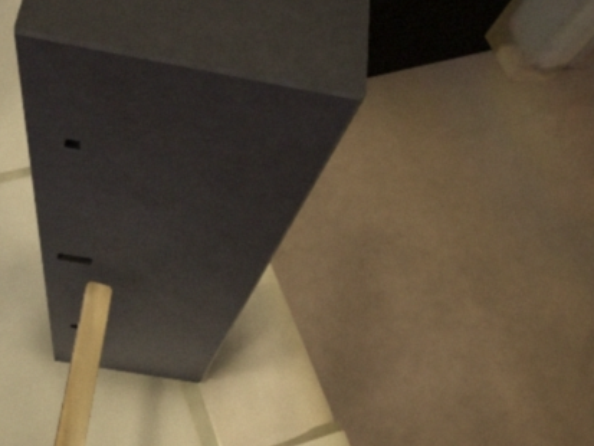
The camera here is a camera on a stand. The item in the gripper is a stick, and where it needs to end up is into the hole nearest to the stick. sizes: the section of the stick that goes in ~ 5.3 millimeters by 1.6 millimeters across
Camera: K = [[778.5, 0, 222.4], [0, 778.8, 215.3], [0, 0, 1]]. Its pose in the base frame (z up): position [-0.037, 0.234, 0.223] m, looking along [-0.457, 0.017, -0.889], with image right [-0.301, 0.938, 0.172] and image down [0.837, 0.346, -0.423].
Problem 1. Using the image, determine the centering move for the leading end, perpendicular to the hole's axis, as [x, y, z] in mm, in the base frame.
[1.1, -5.6, 1.6]
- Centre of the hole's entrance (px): x=74, y=259
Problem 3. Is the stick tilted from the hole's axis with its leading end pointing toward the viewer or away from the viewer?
Away
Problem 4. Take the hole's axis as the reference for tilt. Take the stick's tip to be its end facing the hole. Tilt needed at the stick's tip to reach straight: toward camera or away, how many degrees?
Toward, 4°
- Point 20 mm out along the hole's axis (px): x=53, y=359
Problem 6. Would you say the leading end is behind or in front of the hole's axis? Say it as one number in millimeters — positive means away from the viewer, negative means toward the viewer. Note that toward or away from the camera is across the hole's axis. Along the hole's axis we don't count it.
1.2
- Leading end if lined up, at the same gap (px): x=70, y=277
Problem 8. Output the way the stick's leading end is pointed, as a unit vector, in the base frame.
[-0.98, -0.19, -0.07]
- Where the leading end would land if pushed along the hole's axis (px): x=103, y=266
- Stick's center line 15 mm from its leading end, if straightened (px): x=85, y=359
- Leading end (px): x=99, y=284
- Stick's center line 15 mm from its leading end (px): x=84, y=358
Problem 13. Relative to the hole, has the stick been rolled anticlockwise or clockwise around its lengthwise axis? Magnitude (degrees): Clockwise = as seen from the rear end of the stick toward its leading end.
14 deg clockwise
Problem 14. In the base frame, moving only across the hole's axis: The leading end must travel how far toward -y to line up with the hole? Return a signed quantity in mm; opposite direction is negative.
5.6
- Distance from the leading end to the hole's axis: 5.9 mm
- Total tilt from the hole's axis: 4 deg
